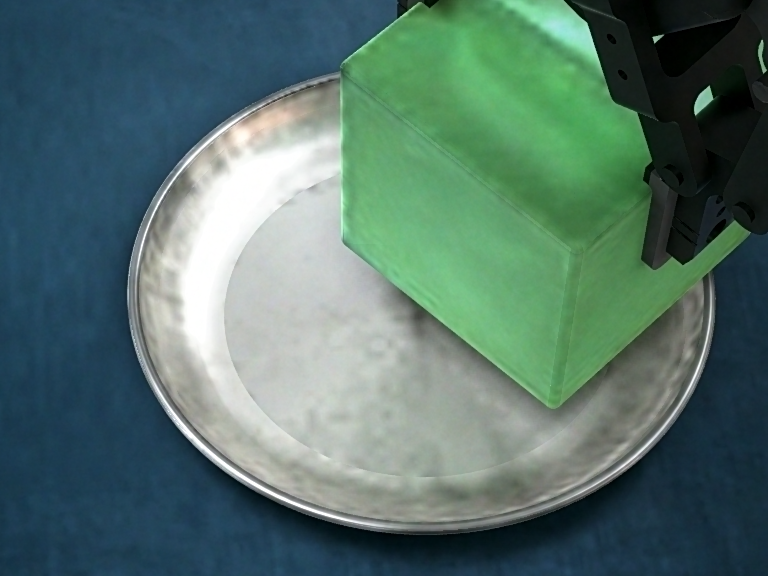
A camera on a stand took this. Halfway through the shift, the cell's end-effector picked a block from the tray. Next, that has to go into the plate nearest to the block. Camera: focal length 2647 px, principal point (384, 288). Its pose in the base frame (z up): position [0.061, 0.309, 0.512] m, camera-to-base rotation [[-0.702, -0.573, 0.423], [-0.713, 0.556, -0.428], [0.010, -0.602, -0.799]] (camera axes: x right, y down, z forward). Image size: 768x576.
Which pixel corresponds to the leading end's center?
(545, 238)
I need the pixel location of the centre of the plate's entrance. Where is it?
(421, 280)
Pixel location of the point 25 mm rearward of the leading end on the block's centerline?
(553, 182)
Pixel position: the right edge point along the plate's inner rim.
(704, 299)
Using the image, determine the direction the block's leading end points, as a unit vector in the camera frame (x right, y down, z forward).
[-0.02, 0.49, 0.87]
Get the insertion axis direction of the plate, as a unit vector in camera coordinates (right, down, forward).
[-0.01, 0.60, 0.80]
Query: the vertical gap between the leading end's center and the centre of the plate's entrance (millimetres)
7
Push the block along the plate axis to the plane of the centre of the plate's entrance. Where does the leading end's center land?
(544, 256)
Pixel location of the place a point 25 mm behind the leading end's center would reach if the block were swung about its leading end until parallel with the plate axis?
(552, 170)
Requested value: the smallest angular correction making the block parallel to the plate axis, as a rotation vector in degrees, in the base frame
[5, 6, 0]
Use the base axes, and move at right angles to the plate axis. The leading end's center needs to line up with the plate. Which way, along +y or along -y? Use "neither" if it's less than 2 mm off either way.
+y
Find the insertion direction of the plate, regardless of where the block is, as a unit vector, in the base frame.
[0.00, 0.00, -1.00]
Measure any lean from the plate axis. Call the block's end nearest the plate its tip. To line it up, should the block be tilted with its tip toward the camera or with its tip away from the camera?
Tilt it 8° with its tip toward the camera.
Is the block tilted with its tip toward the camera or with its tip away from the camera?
It's tilted 8° with its tip away from the camera.
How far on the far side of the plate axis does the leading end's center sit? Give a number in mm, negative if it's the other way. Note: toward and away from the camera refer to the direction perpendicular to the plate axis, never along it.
10
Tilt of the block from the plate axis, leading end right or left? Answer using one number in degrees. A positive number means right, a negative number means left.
-1
